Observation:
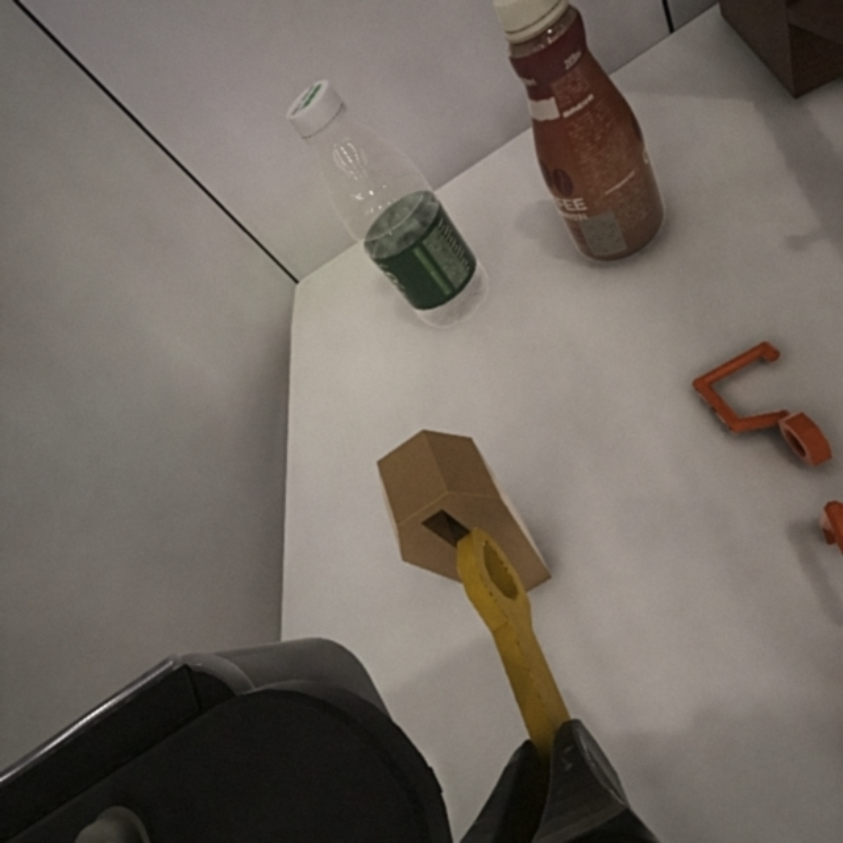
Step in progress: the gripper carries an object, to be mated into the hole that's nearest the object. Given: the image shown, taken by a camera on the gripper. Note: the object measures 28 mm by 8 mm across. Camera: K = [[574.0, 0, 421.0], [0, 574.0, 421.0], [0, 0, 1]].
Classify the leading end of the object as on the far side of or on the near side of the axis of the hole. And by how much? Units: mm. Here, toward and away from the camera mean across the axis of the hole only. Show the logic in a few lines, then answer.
Leading end at (474, 535), hole at (450, 530)
Gap along the axis ≈ 10.6 mm
Pushed straight in, it lands at (465, 514)
Its miss has a component of 9.9 px to the near side
Scale that way ≈ 1.41 px/mm
Offset = 9.9 / 1.41 = 7.0 mm
Answer: near side, 7.0 mm

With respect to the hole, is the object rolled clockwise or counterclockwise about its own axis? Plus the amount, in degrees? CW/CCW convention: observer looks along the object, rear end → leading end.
counterclockwise, 10°

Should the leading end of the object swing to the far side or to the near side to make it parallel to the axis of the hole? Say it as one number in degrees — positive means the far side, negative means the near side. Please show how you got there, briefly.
Leading end at (474, 535)
50 mm back along its center line: (522, 656)
If it were straight, that would be at (525, 657)
The difference has a component of 2.6 px to the near side
At about 1.19 px/mm, that's 2.6 / 1.19 = 2.2 mm
Its rear end leans asin(2.2 / 50) = 3° that way, so its leading end points to the far side
Answer: -3
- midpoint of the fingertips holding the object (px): (563, 760)
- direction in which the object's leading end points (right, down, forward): [-0.24, -0.64, 0.73]
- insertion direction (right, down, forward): [-0.27, -0.66, 0.70]
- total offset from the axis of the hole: 10.6 mm
